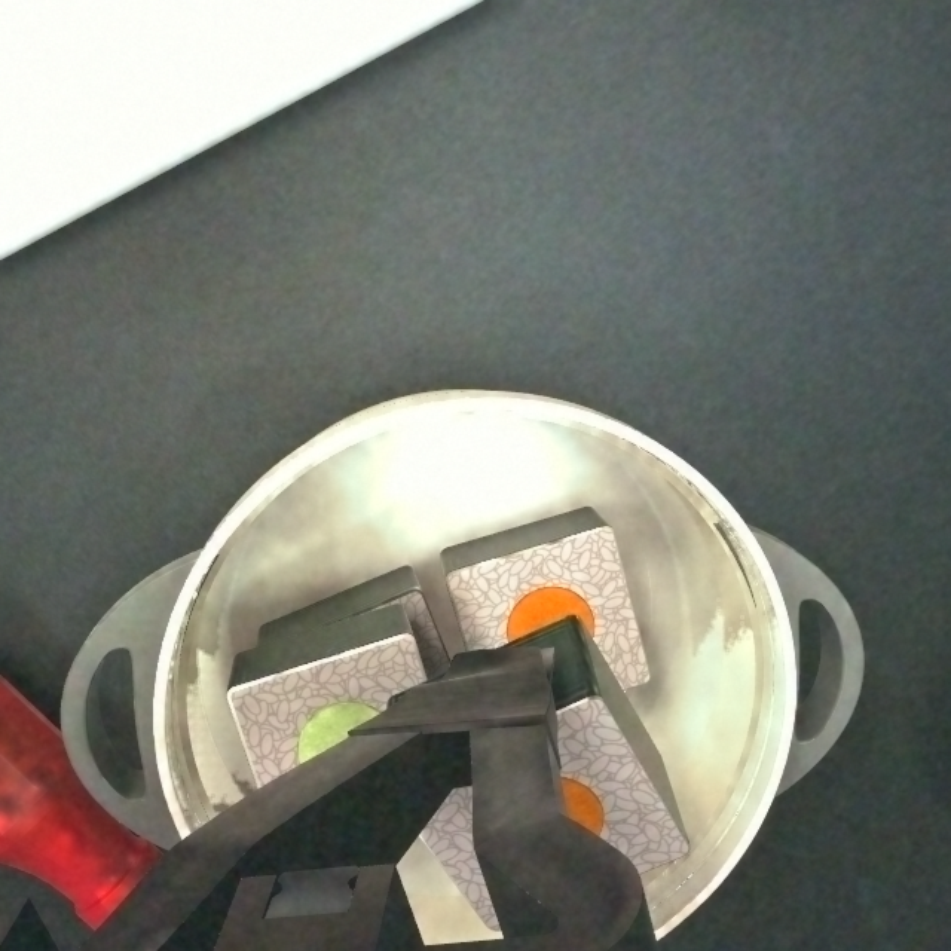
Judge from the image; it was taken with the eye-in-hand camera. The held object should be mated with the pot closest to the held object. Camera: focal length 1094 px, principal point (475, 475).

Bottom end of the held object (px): (526, 729)
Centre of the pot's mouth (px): (485, 719)
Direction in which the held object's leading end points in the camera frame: [-0.06, -0.46, 0.89]
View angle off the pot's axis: 26°
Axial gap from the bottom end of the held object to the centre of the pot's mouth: 9.7 mm
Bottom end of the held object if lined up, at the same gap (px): (492, 743)
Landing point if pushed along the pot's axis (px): (517, 705)
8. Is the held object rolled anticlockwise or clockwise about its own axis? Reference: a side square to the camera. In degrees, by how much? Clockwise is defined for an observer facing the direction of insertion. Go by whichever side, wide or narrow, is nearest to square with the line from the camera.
Anticlockwise, 19°
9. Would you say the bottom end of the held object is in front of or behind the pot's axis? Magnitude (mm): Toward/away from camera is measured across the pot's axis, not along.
In front, 0.6 mm
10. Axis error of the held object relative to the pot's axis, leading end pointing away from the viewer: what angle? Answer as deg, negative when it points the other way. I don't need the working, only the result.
-14
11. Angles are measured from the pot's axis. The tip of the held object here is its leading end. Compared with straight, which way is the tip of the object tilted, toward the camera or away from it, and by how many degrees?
Toward the camera, 14°
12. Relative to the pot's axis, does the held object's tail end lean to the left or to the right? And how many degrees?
Left, 7°
